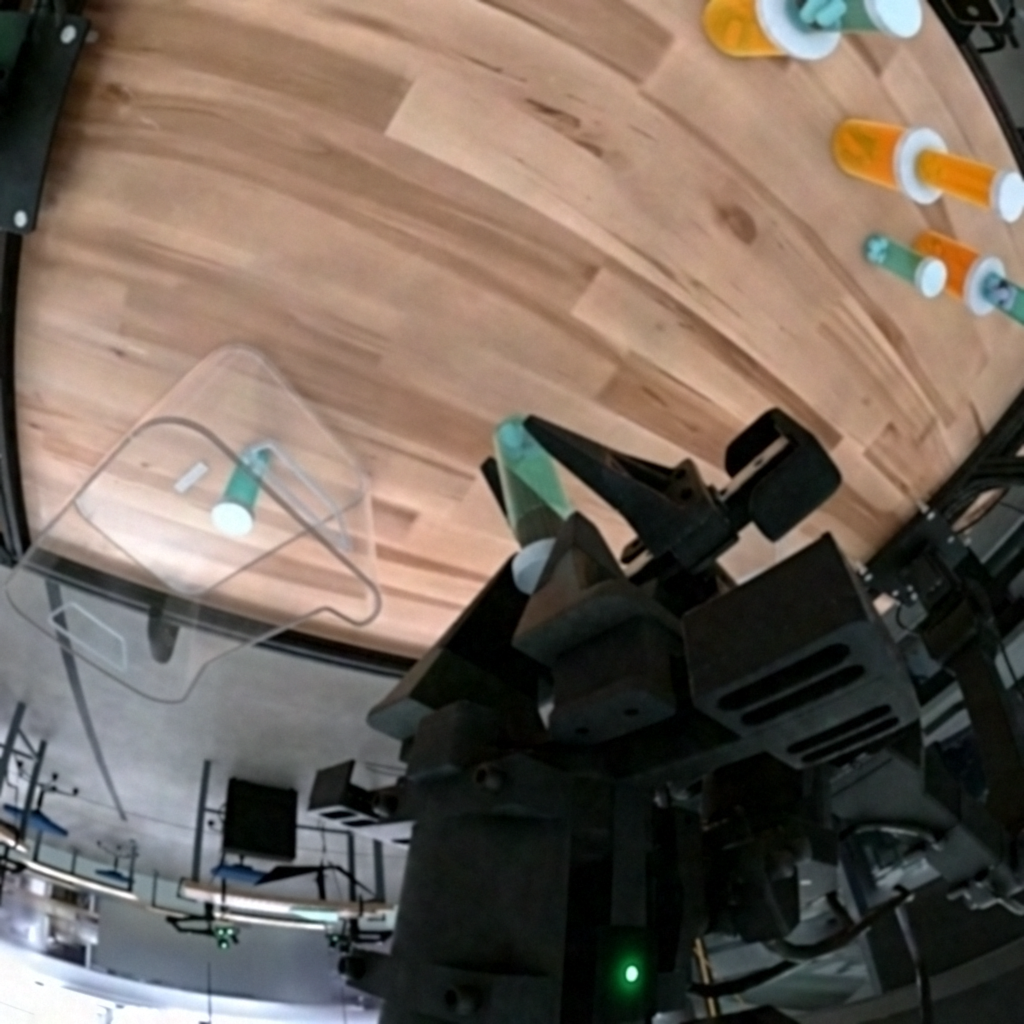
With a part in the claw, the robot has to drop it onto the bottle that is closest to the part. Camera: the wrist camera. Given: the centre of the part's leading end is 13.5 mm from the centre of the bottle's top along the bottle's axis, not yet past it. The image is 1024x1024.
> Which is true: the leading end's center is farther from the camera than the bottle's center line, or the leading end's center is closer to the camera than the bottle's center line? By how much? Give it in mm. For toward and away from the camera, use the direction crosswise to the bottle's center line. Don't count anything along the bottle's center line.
3 mm farther
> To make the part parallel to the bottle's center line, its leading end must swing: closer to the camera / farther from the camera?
Farther
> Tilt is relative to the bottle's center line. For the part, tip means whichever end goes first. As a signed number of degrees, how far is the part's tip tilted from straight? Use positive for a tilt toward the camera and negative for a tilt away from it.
+8°
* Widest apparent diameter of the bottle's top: 64 px
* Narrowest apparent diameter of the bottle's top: 45 px
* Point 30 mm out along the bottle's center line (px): (561, 593)
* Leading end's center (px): (551, 560)
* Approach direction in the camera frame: [-0.14, -0.67, 0.73]
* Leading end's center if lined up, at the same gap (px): (551, 555)
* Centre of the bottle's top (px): (543, 528)
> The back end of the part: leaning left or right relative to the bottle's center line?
Left
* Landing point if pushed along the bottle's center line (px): (543, 533)
